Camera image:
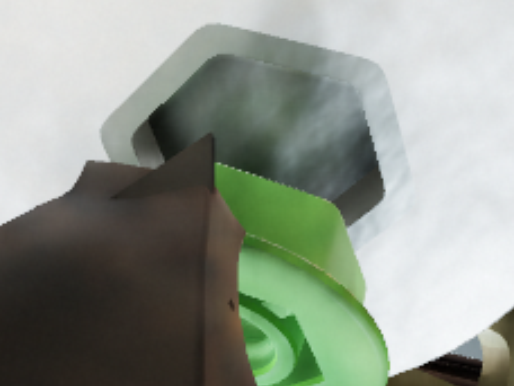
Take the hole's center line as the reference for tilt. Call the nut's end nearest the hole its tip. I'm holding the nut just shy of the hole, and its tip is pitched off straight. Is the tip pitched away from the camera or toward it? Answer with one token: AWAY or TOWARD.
TOWARD
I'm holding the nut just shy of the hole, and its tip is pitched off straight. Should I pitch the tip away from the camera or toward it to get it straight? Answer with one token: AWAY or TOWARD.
AWAY
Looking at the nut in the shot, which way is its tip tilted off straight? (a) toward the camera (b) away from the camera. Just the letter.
a
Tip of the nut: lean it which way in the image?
Left
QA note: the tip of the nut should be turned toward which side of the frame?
Left
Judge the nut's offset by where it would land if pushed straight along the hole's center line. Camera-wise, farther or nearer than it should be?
Farther
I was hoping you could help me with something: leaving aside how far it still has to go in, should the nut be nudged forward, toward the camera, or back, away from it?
forward
